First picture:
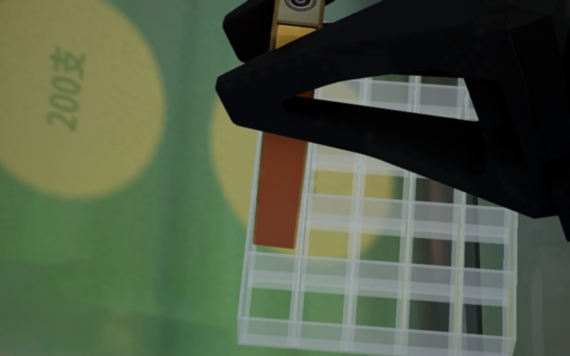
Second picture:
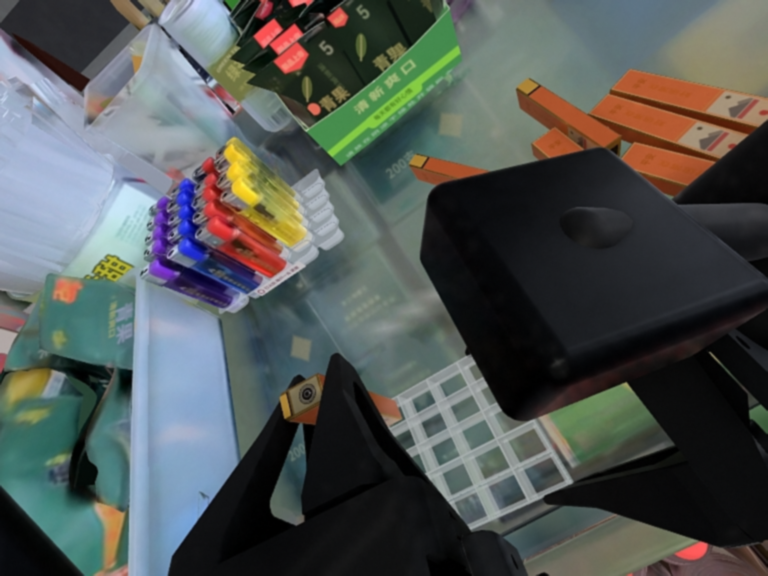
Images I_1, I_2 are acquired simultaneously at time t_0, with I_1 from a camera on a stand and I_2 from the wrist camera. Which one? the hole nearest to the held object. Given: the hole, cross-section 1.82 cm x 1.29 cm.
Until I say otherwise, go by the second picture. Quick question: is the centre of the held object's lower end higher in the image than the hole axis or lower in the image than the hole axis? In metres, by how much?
lower, 0.0004 m
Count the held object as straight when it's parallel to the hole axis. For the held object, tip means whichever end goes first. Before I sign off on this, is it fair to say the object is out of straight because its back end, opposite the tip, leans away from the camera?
No
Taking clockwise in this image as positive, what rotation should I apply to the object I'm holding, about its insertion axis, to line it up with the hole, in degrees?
-2°
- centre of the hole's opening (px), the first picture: (276, 222)
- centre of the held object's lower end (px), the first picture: (276, 221)
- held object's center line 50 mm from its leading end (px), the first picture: (290, 96)
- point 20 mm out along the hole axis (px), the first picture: (277, 180)
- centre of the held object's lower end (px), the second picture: (385, 416)
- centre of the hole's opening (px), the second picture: (387, 415)
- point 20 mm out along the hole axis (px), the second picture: (369, 412)
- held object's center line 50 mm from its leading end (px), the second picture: (342, 406)
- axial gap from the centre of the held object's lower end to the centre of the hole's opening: 0.0015 m
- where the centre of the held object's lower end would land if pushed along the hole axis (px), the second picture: (386, 416)
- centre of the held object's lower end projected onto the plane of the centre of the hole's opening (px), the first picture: (276, 224)
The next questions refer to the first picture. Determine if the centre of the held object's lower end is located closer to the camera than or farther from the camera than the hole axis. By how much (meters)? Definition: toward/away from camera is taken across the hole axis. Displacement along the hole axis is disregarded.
closer, 0.0006 m
